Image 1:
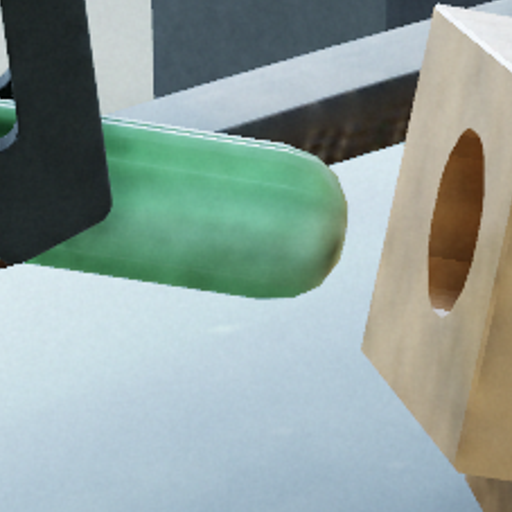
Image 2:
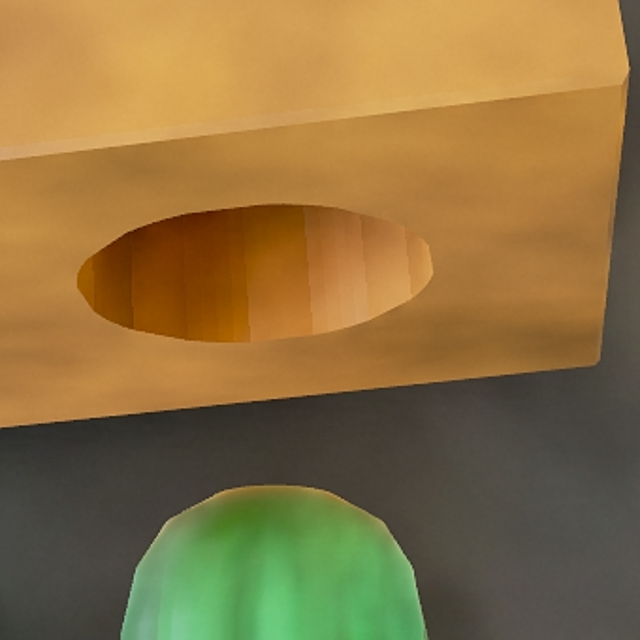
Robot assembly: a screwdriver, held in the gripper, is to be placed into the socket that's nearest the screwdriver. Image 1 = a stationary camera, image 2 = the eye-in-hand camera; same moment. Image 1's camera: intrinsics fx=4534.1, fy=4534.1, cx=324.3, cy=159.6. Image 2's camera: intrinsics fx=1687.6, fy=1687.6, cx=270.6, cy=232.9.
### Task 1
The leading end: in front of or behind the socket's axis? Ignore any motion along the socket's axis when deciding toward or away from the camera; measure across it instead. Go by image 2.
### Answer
Behind
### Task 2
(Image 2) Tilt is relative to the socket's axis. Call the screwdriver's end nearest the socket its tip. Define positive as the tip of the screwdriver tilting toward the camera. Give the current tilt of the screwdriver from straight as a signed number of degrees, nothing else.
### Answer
2
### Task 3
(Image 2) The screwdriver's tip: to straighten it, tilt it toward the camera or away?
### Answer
Away, by 2°.
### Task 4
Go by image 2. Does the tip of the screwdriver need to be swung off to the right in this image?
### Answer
No.
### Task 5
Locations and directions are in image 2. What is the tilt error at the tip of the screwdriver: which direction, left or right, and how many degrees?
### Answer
Right, 4°
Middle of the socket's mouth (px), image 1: [455, 222]
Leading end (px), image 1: [344, 233]
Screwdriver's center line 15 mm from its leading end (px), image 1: [226, 214]
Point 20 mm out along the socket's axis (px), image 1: [301, 196]
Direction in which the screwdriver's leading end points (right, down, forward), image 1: [0.98, 0.16, 0.16]
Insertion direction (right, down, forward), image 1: [0.96, 0.16, 0.23]
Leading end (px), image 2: [274, 493]
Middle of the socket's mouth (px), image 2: [256, 279]
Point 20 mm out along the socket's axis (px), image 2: [274, 577]
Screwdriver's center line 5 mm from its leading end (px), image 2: [274, 570]
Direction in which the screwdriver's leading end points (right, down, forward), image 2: [0.00, -0.93, 0.37]
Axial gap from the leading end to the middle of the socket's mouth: 13.7 mm
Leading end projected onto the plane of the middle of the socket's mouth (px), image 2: [262, 300]
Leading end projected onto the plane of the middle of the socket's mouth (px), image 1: [449, 250]
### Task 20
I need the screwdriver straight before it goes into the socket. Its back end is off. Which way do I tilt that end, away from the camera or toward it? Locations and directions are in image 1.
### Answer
Toward the camera.
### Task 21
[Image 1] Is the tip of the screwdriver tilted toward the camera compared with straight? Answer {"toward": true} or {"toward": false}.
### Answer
{"toward": true}
